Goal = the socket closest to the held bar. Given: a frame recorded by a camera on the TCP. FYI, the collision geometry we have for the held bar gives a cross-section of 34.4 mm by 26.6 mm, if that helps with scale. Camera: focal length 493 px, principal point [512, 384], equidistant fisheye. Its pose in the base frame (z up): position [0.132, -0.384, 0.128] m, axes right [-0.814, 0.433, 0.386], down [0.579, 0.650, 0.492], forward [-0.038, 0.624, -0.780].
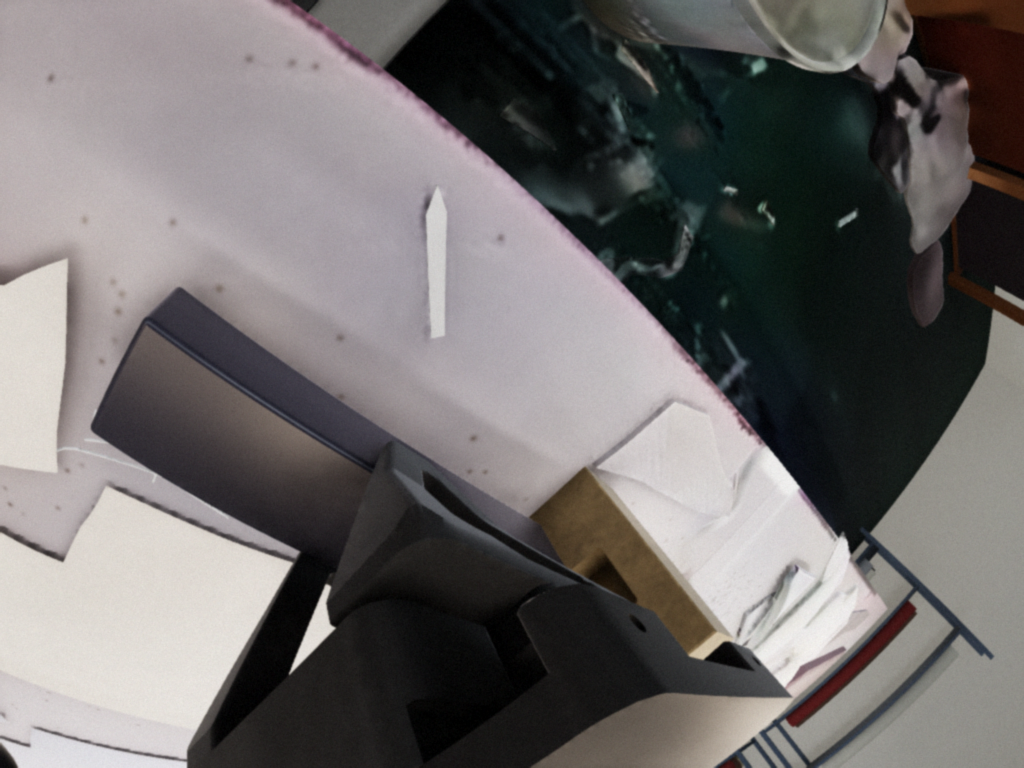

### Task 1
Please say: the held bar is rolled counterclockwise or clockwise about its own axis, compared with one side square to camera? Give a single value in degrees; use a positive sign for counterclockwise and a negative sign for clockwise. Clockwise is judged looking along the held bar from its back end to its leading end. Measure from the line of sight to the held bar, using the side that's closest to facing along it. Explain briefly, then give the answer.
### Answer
Across its leading end, its midline runs from [490, 605] to [555, 547]
Square to the camera, that would run from [502, 619] to [541, 536]
So it's rolled about 31° clockwise
Answer: -31

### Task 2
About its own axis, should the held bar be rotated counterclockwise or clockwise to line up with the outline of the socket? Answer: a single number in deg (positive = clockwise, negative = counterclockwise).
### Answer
1

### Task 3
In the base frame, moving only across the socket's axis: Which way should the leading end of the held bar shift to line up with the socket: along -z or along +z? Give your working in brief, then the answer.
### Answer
Move toward the bottom of the picture ≈ 0.7 mm, along [0.83, 0.17, 0.54]
Move to the far side ≈ -19.4 mm, along [0.53, 0.11, -0.84]
z: 0.7 × 0.54 + -19.4 × -0.84 = 16.7 mm
Answer: +z

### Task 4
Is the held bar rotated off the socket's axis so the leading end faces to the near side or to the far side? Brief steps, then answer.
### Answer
Leading end at [522, 577]
50 mm back along its center line: [416, 528]
If it were straight, that would be at [425, 534]
The difference has a component of 11.5 px to the far side
At about 2.1 px/mm, that's 11.5 / 2.1 = 5.5 mm
Its back end leans asin(5.5 / 50) = 6° that way, so its leading end points to the near side
Answer: near side

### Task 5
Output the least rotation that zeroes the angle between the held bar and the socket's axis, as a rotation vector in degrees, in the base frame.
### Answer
[-6, -1, -3]

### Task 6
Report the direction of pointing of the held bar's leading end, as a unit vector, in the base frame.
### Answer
[-0.24, 0.97, 0.10]

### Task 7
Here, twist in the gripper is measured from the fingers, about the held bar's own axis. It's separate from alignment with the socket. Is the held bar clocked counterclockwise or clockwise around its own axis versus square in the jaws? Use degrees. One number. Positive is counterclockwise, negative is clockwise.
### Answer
-2

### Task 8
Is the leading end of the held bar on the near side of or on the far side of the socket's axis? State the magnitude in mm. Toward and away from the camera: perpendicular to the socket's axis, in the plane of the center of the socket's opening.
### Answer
far side, 19.4 mm

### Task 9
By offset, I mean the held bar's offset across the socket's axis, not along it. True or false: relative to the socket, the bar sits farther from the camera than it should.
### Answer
True

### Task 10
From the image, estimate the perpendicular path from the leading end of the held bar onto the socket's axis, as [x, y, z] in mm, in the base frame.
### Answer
[-9.6, -1.9, 16.7]

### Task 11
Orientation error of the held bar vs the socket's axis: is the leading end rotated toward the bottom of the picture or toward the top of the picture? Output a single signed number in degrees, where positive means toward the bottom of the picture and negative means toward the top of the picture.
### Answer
1

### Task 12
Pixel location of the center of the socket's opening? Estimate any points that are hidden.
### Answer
[581, 603]

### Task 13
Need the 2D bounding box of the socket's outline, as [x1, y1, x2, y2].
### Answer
[530, 545, 638, 660]

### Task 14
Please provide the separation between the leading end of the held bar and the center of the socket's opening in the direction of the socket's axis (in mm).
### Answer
13.4 mm

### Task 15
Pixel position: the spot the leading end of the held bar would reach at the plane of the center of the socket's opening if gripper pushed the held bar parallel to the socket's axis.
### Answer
[542, 585]
